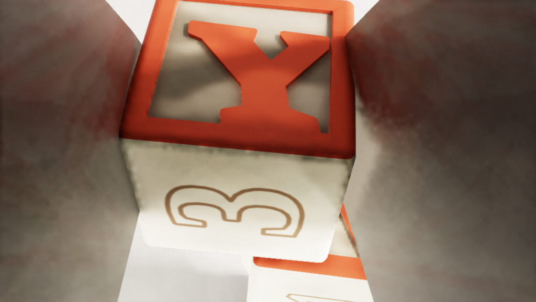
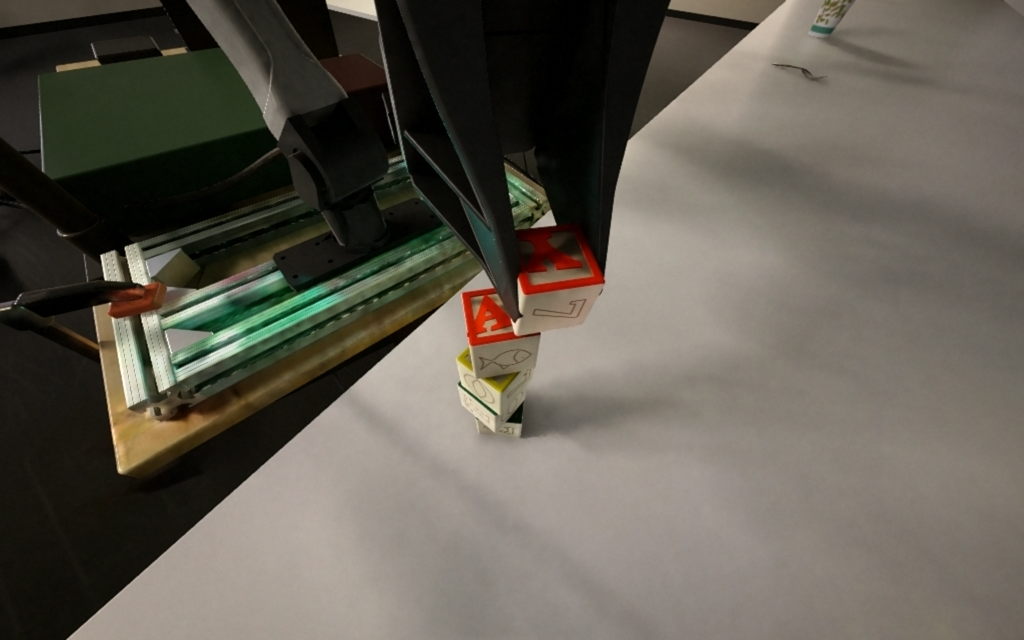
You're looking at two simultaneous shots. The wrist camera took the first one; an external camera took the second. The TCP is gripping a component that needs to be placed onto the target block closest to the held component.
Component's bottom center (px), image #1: [244, 180]
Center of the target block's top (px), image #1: [345, 196]
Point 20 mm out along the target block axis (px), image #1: [368, 141]
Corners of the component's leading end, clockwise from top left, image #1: [176, 108], [330, 123], [326, 266], [143, 248]
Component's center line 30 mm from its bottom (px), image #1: [247, 60]
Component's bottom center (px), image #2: [540, 301]
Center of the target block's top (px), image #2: [499, 311]
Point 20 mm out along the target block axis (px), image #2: [498, 279]
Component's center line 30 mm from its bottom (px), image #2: [553, 255]
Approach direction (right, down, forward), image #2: [-0.03, 0.60, 0.80]
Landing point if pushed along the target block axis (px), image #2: [539, 304]
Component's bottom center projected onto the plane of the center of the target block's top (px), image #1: [244, 185]

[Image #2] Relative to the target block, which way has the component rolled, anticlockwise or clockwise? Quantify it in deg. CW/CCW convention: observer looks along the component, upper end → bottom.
Anticlockwise, 2°

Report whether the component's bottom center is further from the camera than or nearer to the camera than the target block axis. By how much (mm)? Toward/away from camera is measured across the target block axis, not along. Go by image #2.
Further, 6 mm

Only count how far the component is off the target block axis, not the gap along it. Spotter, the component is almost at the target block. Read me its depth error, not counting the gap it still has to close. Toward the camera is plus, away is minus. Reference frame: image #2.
-6 mm

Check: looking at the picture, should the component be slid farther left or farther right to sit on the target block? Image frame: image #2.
Farther left

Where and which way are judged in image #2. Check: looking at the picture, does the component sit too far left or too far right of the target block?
Too far right

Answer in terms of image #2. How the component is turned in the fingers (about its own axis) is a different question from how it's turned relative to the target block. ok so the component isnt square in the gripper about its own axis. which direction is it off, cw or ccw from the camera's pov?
cw

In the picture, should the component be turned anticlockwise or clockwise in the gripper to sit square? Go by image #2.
anticlockwise

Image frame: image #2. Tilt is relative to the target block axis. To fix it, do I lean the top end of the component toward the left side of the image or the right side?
Left side

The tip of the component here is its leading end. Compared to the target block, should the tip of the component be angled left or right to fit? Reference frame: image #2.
Right.

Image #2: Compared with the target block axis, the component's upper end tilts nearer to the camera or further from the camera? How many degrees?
Nearer, 6°

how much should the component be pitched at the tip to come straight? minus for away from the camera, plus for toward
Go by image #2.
+6°
